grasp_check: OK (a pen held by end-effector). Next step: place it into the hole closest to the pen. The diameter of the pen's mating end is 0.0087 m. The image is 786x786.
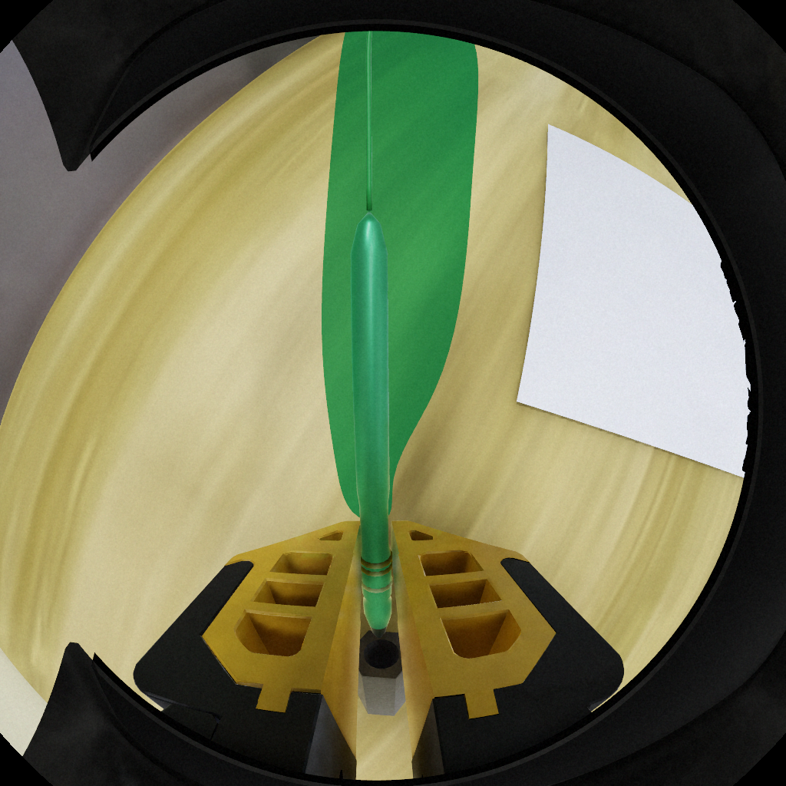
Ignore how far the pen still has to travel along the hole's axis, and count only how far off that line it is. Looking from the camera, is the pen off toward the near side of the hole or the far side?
Far side
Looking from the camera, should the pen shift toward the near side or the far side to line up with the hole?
Near side
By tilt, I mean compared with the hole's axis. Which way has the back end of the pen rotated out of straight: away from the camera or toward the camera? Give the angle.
Away from the camera, 6°
